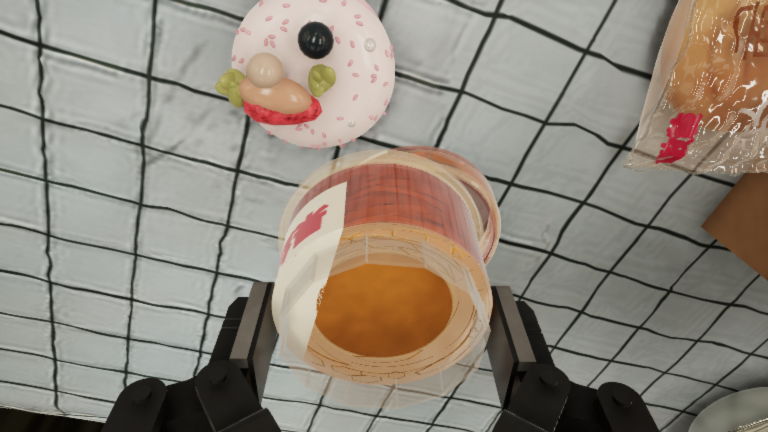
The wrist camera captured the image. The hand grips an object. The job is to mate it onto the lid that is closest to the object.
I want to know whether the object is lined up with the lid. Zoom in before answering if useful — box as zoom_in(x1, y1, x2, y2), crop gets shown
zoom_in(190, 42, 580, 432)
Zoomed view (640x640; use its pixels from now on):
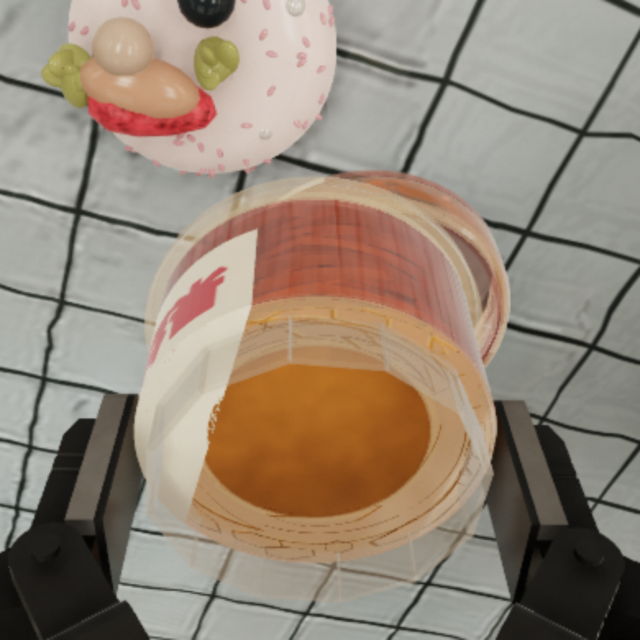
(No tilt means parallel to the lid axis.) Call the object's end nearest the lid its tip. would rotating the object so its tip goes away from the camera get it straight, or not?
no
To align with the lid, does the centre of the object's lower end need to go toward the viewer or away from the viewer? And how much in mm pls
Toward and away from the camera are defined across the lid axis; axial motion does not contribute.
5.5 mm away
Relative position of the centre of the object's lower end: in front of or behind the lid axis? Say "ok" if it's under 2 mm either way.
In front
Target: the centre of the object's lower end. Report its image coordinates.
(313, 321)
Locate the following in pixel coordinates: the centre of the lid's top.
(370, 323)
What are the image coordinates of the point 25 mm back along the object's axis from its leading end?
(315, 384)
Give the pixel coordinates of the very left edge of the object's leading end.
(153, 333)
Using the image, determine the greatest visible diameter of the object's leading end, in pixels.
325
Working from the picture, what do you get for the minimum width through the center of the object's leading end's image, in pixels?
265
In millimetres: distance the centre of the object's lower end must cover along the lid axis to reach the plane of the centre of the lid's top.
4.4 mm
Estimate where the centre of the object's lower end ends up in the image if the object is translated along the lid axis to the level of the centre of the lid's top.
(313, 311)
